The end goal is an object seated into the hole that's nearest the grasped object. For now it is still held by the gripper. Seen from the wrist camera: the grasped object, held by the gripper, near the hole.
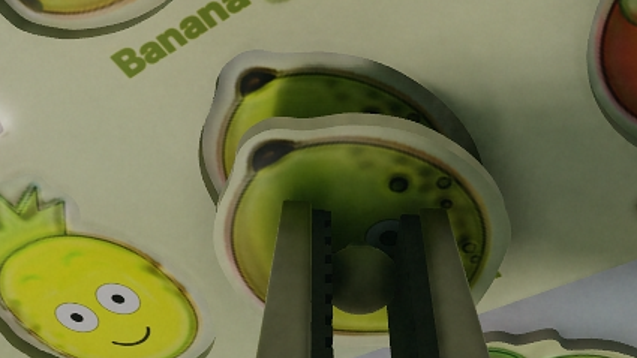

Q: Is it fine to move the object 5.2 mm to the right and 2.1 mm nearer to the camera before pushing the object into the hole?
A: No. That move goes the wrong way. Tilt the object's back end 6.4° to the left, pivoting on its leading end. Move the object 5.2 mm to the left and 2.1 mm nearer to the camera. Then guide it straight in.
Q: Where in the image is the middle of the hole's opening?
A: (338, 178)
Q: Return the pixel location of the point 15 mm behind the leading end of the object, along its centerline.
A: (362, 299)
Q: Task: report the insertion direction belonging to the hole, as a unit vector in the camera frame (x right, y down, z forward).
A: [0.08, -0.69, 0.71]
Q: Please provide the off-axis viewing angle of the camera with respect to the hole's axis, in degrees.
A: 39.2°
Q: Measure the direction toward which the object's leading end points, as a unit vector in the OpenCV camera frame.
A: [-0.03, -0.69, 0.73]
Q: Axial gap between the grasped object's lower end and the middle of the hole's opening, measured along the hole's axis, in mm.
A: 12.5 mm
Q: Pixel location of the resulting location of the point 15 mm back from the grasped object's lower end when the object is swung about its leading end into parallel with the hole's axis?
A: (351, 300)
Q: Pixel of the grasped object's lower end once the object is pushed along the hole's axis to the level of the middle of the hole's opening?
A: (365, 190)
